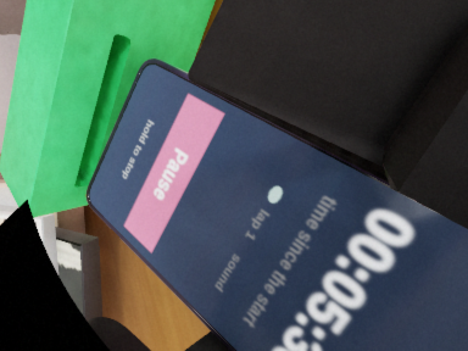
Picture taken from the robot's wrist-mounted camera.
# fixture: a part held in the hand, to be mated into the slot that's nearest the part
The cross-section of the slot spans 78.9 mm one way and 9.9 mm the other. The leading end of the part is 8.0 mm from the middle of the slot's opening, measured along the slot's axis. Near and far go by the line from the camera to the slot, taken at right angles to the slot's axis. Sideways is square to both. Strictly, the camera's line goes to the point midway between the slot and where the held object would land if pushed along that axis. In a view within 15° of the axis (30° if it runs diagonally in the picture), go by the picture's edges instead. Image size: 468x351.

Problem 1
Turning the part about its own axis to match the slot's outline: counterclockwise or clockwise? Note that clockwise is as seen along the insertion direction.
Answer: Counterclockwise
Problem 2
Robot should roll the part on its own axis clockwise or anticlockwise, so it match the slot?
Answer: anticlockwise
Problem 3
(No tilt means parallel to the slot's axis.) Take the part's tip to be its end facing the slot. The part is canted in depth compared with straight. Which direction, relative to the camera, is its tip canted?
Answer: Toward the camera
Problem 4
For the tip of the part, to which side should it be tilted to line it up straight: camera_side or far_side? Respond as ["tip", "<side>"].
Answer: ["tip", "far_side"]
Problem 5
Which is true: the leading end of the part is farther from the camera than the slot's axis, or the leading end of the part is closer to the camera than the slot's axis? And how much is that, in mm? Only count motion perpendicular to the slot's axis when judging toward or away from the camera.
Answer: 5.4 mm farther
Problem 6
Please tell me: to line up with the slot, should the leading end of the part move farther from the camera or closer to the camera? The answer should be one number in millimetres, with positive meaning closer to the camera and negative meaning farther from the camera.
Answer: 5.4
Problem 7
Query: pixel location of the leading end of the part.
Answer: (116, 130)
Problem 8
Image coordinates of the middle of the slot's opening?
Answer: (101, 117)
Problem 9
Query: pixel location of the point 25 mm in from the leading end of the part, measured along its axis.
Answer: (154, 158)
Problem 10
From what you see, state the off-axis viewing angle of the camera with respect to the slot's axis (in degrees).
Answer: 41
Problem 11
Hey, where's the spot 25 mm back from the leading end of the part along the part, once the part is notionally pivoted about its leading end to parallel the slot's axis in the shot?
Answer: (149, 157)
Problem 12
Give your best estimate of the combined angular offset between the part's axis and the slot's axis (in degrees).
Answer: 10
